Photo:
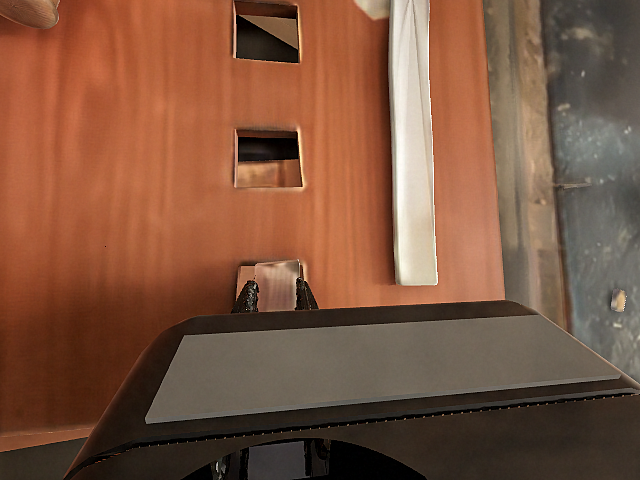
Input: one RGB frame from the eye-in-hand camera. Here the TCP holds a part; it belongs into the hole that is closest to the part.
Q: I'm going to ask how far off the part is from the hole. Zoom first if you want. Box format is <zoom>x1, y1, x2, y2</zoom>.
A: <zoom>170, 220, 330, 380</zoom>
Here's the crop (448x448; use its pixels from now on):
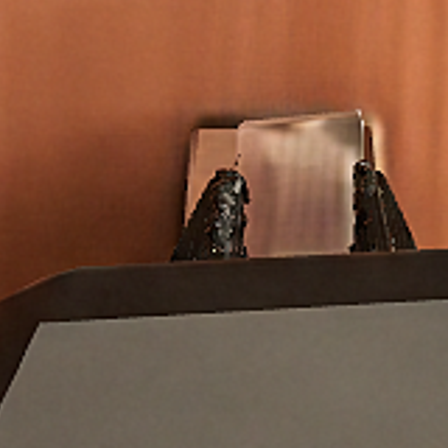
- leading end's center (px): (299, 204)
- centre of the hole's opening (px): (280, 210)
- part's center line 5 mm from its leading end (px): (298, 213)
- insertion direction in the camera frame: [-0.15, 0.07, 0.99]
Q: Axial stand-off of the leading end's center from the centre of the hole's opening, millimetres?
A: Unclear from nearly end-on: roughly 0 to 7 mm. A side view would settle it.
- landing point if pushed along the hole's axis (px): (299, 201)
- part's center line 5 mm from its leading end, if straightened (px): (299, 207)
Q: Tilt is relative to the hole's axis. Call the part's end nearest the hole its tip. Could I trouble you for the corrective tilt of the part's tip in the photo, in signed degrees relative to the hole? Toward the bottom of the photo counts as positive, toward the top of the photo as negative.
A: +10.2°
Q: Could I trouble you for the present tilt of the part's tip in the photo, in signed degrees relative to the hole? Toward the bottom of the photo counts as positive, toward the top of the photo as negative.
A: -10.2°
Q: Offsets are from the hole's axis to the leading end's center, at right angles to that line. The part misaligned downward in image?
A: No
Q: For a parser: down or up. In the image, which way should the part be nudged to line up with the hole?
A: down
